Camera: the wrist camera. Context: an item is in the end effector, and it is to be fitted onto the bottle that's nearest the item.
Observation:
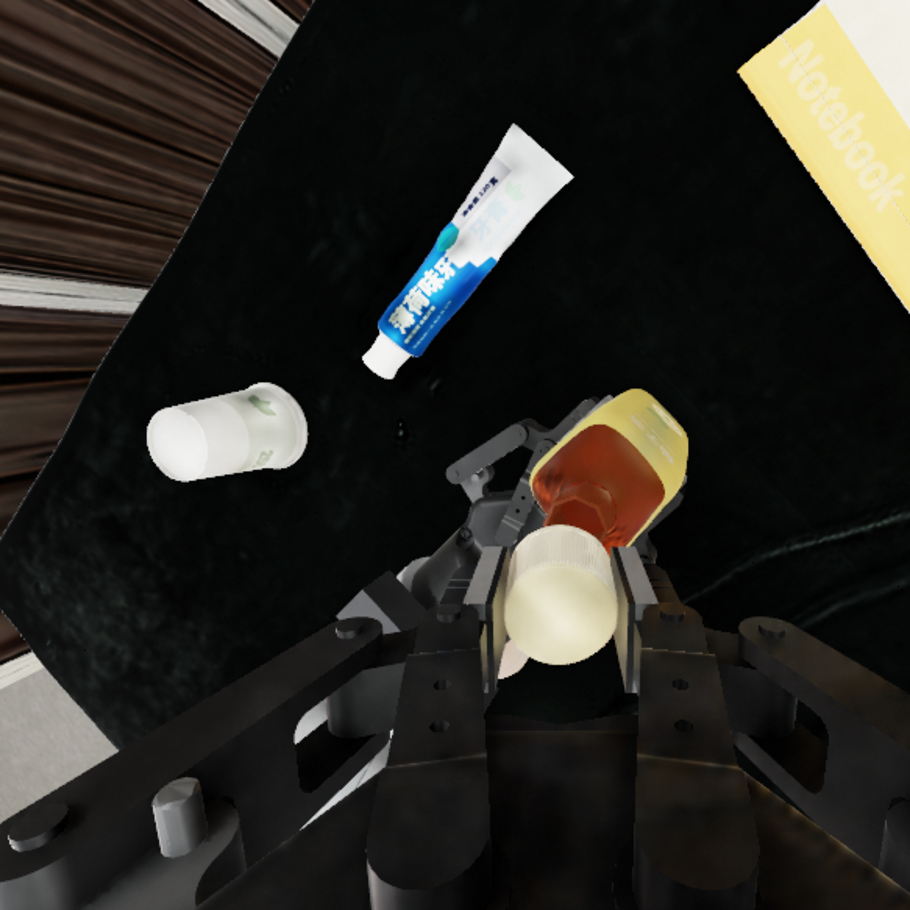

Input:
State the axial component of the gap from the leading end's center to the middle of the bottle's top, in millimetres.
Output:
37.3 mm

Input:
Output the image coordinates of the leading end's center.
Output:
(561, 571)

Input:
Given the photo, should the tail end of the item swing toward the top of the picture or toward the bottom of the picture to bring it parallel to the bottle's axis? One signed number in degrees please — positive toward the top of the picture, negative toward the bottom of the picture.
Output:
3

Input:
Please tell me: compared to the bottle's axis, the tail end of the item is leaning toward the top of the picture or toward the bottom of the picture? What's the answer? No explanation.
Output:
Down

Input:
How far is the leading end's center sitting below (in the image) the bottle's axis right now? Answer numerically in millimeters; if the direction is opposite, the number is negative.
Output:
1.0

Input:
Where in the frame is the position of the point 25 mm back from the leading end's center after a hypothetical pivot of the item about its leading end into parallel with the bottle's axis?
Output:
(537, 610)

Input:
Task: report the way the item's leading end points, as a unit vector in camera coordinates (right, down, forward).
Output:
[0.01, -0.25, 0.97]

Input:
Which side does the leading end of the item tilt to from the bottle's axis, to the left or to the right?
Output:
Left

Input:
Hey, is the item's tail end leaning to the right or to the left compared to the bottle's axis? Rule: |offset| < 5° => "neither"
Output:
Right

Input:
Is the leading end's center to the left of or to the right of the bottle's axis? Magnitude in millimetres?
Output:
Right, 3.9 mm

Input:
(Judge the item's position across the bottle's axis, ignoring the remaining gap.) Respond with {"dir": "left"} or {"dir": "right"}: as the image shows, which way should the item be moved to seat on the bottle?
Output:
{"dir": "left"}

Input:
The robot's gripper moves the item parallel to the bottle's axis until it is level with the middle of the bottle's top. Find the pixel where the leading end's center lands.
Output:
(585, 531)

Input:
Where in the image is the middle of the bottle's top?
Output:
(575, 527)
